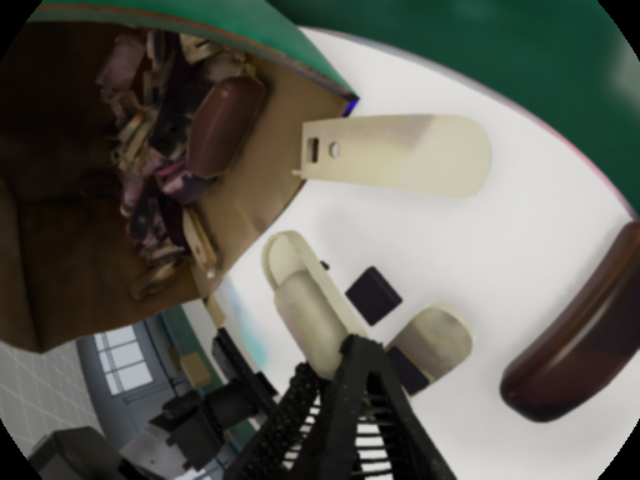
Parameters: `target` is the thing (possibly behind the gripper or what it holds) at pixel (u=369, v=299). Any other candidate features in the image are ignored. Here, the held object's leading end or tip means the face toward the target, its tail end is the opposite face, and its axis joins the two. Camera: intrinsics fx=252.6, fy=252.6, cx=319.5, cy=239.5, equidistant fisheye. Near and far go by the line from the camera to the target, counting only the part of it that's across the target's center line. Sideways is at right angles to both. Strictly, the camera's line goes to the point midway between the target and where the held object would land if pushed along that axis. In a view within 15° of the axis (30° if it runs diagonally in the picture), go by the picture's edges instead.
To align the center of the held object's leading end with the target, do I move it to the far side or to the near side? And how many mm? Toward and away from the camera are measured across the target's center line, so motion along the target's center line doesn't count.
far side, 0.3 mm
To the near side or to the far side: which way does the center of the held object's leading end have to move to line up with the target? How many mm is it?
far side, 0.3 mm
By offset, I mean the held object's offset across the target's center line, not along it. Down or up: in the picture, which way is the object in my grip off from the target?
down
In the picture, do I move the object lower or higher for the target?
Move it higher in the picture.
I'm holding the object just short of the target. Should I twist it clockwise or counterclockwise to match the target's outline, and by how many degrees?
Counterclockwise, 7 degrees.
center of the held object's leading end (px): (335, 331)
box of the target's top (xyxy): [343, 267, 398, 328]
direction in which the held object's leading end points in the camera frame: [0.68, -0.19, 0.71]
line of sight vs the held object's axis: 50 degrees
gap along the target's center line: 33.3 mm
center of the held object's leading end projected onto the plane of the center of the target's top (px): (373, 305)
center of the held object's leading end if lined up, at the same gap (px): (330, 324)
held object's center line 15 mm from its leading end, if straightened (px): (312, 346)
